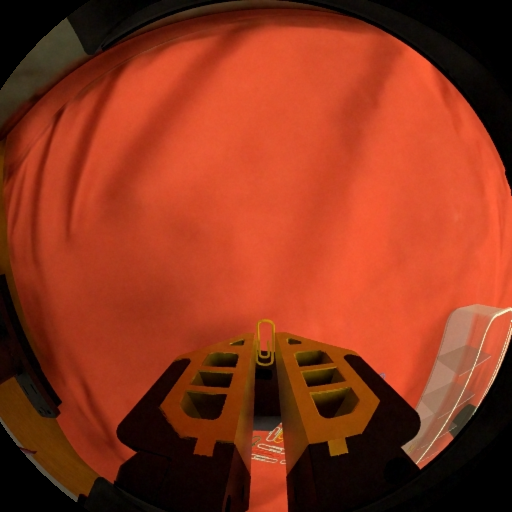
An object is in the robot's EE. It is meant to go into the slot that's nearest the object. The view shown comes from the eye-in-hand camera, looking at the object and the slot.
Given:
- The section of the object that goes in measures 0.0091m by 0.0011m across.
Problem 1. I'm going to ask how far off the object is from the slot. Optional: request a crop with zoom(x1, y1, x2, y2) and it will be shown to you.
zoom(200, 310, 300, 410)
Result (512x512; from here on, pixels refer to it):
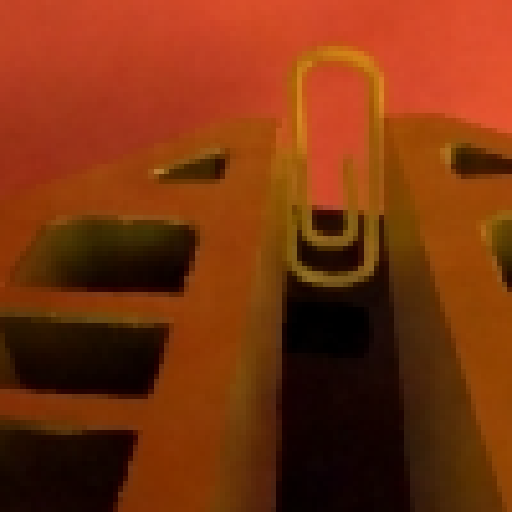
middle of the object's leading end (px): (331, 283)
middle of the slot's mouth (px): (301, 326)
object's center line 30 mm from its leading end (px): (324, 89)
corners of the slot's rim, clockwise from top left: (232, 292), (371, 306), (372, 359), (228, 345)
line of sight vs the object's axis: 32°
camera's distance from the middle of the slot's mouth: 11.2 cm
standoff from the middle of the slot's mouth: 1.9 mm
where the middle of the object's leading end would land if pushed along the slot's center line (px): (327, 292)

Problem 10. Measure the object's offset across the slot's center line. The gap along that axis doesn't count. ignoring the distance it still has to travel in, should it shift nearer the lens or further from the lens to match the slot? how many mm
nearer the lens, 5.0 mm

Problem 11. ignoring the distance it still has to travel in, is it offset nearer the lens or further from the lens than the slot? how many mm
further from the lens, 5.0 mm

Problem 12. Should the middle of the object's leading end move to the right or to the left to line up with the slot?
left

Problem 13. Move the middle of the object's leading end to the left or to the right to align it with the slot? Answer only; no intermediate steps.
left

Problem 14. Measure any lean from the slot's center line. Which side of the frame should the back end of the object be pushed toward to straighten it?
Right

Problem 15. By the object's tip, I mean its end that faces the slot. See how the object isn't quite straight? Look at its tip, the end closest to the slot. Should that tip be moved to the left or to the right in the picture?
Left

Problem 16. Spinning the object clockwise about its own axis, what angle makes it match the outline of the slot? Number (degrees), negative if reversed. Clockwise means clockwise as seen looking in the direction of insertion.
-4
